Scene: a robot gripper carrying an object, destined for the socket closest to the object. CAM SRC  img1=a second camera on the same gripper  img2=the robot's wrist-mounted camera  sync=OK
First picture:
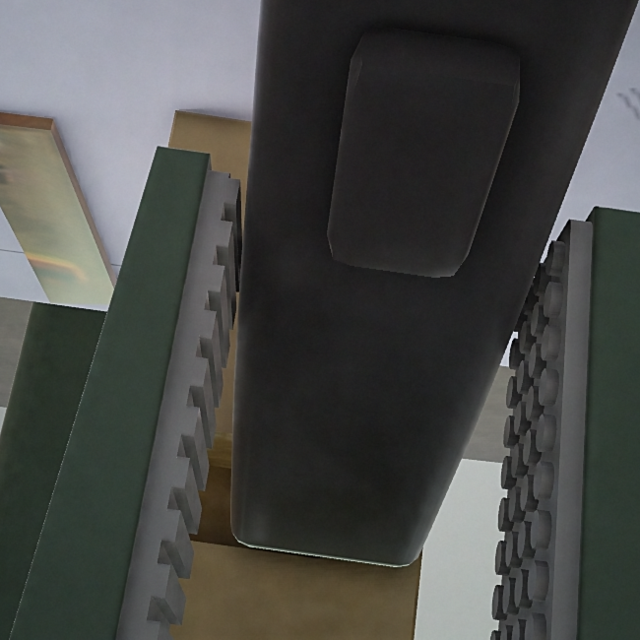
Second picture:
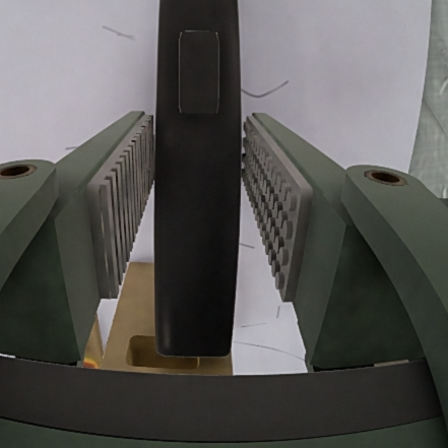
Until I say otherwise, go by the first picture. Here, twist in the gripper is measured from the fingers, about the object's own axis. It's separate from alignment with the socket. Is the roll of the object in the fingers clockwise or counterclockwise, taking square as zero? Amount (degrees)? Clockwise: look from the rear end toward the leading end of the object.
0 degrees
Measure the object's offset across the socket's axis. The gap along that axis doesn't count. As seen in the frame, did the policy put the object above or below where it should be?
Below
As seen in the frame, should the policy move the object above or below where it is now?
Above
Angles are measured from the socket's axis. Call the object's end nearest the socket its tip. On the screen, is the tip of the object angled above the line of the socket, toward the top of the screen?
No
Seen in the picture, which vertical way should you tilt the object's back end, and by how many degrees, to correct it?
Down, 12°
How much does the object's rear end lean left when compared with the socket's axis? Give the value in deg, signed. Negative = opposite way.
-1
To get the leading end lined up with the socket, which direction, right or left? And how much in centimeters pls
1.2 cm left
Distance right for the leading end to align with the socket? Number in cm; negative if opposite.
-1.2
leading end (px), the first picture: [328, 507]
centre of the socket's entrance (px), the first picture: [252, 491]
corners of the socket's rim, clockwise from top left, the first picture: [170, 424], [350, 450], [336, 561], [150, 534]
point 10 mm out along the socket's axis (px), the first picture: [252, 481]
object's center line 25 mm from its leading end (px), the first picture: [342, 442]
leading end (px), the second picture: [193, 346]
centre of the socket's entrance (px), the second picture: [163, 351]
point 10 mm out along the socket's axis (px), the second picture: [162, 335]
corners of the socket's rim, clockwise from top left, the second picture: [130, 334], [199, 338], [199, 369], [124, 365]
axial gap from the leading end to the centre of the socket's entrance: 0.6 cm
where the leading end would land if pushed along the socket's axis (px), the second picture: [192, 356]
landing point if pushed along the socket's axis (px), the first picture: [326, 512]
